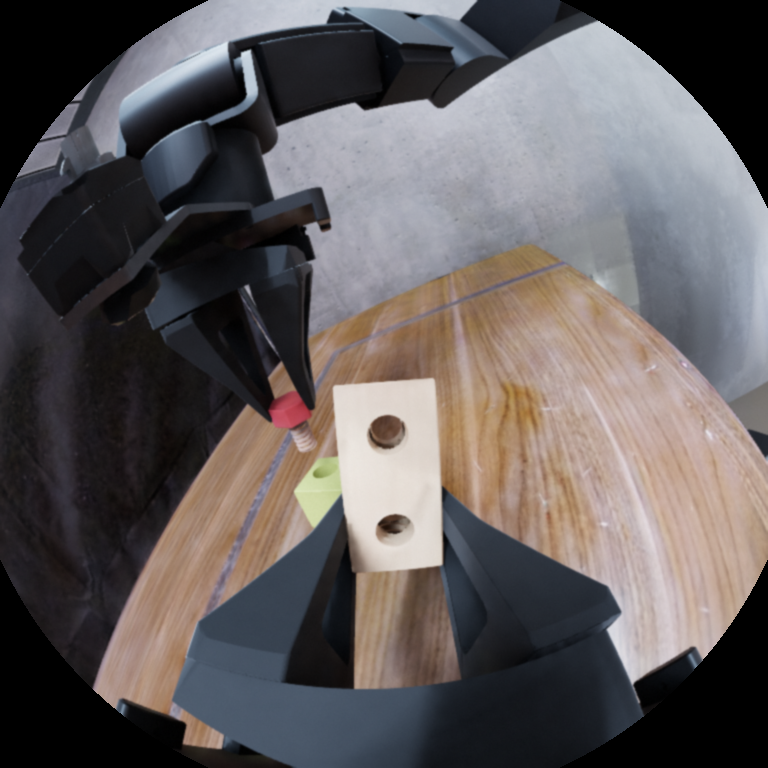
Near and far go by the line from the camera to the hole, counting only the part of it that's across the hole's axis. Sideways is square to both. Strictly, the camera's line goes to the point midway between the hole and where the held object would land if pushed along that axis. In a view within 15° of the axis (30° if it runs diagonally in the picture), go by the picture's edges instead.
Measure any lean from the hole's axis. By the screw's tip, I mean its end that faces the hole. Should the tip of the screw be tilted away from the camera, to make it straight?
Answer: No

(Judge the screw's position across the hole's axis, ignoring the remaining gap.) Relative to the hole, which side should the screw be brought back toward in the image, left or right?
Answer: Right

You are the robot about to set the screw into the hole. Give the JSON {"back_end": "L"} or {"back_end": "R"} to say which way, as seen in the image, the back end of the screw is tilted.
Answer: {"back_end": "L"}
